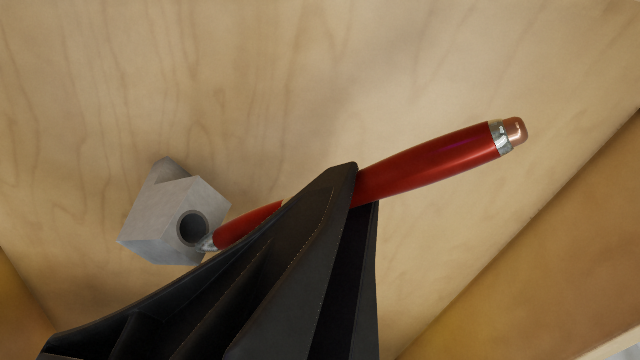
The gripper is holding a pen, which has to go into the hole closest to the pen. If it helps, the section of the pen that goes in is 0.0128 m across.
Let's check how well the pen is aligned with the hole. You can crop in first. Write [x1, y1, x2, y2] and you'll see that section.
[170, 200, 290, 320]
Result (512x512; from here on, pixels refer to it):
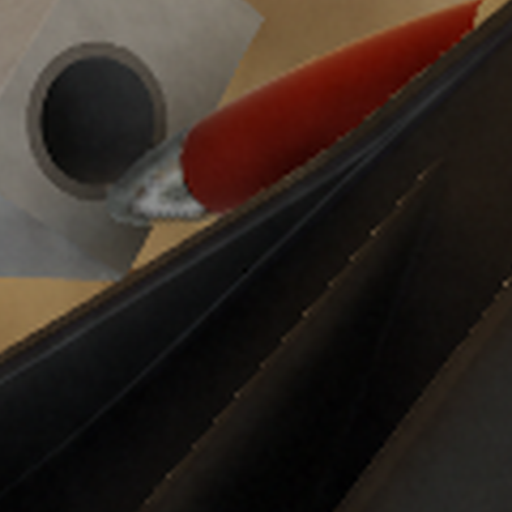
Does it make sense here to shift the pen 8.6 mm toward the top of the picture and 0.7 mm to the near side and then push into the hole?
Not yet. Swing the pen's back end 13° toward the bottom of the picture and 7° to the near side, pivoting on its leading end. Then make that move, and push it straight in.
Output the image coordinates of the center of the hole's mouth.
(99, 120)
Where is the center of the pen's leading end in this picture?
(118, 204)
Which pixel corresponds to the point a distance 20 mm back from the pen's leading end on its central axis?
(254, 154)
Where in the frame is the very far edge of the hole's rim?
(155, 119)
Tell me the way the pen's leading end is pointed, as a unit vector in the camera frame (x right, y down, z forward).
[-0.81, 0.32, 0.49]
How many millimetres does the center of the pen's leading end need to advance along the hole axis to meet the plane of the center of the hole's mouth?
2.4 mm
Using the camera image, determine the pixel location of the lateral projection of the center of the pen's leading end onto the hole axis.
(112, 120)
